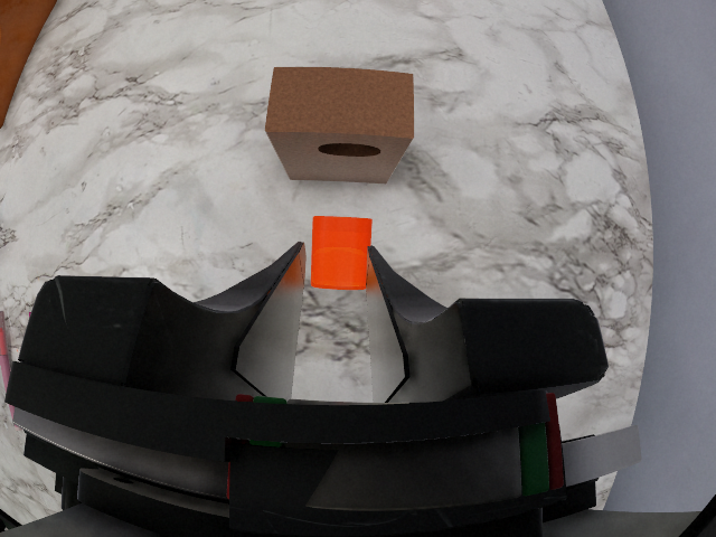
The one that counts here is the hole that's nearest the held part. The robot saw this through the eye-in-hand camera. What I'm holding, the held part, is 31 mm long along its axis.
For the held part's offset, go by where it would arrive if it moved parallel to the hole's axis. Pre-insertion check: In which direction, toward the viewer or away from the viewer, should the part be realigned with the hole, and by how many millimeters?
Toward the viewer, 4 mm

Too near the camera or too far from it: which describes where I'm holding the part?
Too far from it.

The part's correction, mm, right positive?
2 mm

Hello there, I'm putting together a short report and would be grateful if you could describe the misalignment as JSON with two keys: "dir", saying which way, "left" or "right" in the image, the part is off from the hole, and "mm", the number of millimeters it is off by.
{"dir": "left", "mm": 2}

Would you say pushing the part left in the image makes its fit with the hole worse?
Yes

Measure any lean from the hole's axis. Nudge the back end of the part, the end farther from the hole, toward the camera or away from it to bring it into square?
Toward the camera

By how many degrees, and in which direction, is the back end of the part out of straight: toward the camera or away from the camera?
6°, away from the camera

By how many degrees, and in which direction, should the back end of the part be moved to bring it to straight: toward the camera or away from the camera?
6°, toward the camera
